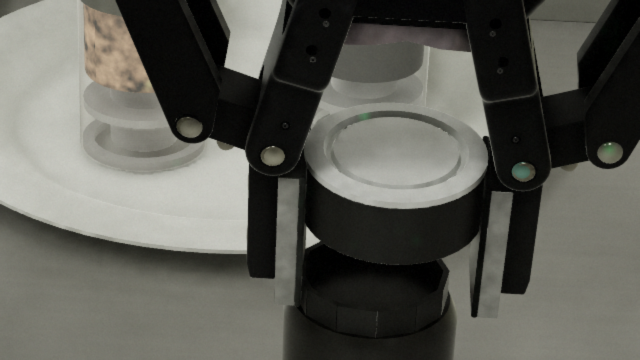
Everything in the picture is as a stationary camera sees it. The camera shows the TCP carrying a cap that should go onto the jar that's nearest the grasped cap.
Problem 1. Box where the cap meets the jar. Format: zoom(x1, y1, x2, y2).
zoom(280, 60, 580, 360)
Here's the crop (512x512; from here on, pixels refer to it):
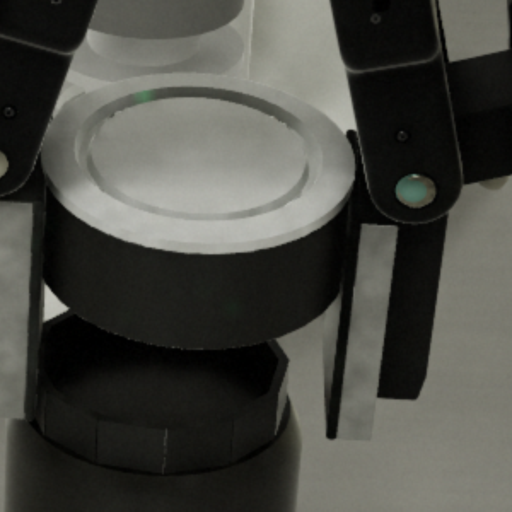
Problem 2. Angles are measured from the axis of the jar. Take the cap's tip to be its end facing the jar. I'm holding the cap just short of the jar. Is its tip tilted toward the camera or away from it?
Away from the camera.
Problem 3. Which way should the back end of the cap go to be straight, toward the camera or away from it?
Away from the camera, by 5°.
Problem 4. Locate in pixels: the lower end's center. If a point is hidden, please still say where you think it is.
[190, 258]
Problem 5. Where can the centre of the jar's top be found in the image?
[158, 358]
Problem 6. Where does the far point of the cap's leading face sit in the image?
[195, 174]
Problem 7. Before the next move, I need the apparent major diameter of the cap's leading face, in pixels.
309 px
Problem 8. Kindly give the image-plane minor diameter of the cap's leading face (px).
175 px
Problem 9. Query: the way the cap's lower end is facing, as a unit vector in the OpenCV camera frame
[-0.04, 0.83, 0.55]
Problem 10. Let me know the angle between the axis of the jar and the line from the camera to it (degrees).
58°
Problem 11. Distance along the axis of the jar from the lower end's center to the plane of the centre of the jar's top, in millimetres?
16 mm
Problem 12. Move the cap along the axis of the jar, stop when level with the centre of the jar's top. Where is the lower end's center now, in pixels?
[184, 359]
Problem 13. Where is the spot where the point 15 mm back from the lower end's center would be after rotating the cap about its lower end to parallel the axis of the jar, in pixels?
[197, 159]
